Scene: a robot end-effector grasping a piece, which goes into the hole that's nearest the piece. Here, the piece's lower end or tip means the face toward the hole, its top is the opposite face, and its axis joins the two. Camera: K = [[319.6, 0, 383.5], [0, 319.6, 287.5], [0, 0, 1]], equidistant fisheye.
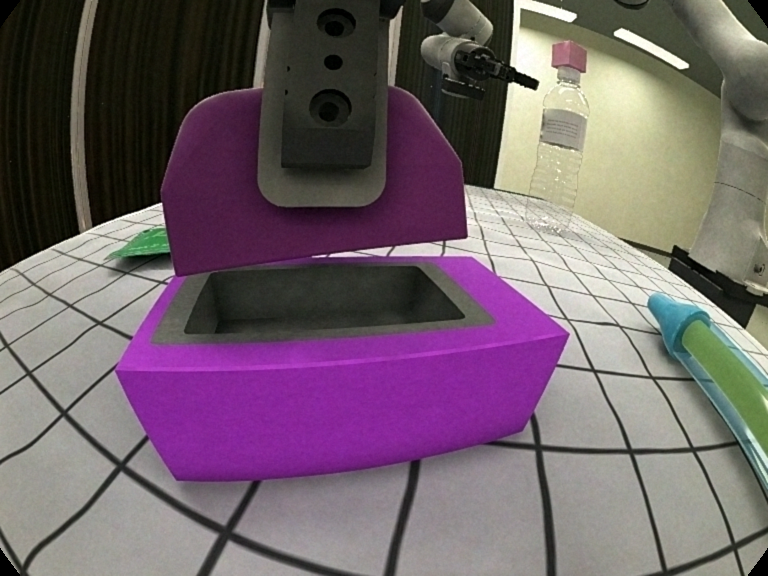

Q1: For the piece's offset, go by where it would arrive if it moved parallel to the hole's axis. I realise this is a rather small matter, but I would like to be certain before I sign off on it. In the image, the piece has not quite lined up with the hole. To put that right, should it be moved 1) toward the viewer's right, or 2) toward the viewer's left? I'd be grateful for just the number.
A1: 1
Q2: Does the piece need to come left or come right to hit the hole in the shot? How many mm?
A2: Right, 0.9 mm
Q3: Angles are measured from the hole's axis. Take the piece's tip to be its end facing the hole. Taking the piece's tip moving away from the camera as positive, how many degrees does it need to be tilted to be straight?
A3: 13°
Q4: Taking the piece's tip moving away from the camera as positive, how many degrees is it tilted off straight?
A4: -13°
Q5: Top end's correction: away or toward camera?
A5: toward
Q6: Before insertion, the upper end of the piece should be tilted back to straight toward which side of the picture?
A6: Right
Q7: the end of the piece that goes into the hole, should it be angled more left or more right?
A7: left
